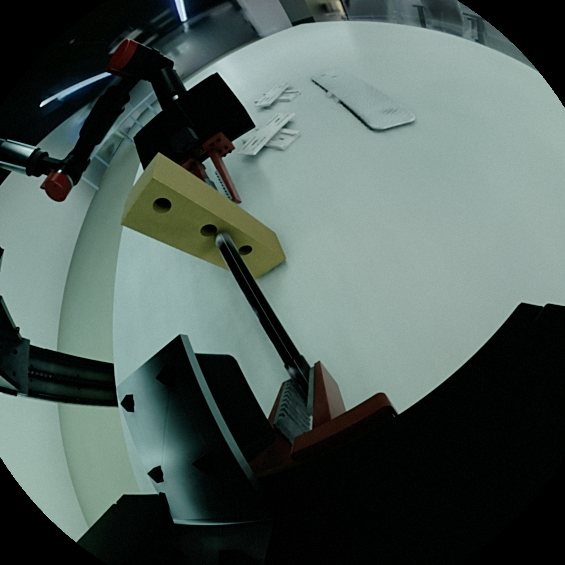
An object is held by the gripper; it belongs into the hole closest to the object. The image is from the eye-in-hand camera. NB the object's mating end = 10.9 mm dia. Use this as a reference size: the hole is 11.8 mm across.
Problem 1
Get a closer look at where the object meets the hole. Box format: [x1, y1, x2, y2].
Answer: [180, 190, 280, 290]
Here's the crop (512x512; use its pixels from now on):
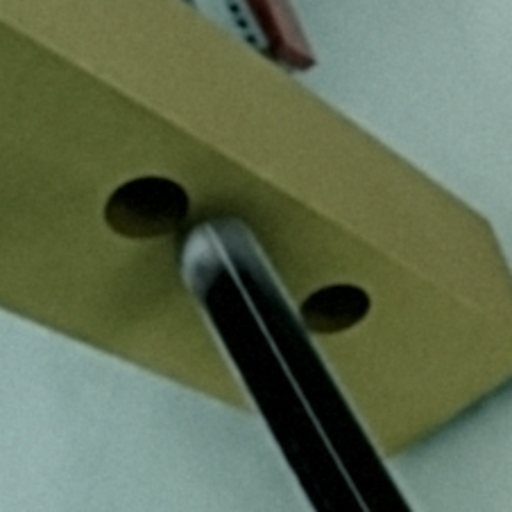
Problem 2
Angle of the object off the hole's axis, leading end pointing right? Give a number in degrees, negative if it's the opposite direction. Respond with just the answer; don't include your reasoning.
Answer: -13
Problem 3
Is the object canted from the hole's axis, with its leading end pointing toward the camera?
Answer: Yes
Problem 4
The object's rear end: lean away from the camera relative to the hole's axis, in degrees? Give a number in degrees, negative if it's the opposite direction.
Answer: 4
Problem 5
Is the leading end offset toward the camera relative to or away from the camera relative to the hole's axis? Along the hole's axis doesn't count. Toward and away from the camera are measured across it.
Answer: Away
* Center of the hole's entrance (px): (146, 209)
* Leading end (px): (209, 240)
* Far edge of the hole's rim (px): (152, 238)
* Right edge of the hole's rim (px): (188, 200)
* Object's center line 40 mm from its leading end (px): (336, 466)
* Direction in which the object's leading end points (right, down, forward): [-0.51, -0.78, 0.35]
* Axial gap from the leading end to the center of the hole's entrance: 4 mm
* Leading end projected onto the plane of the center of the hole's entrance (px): (205, 223)
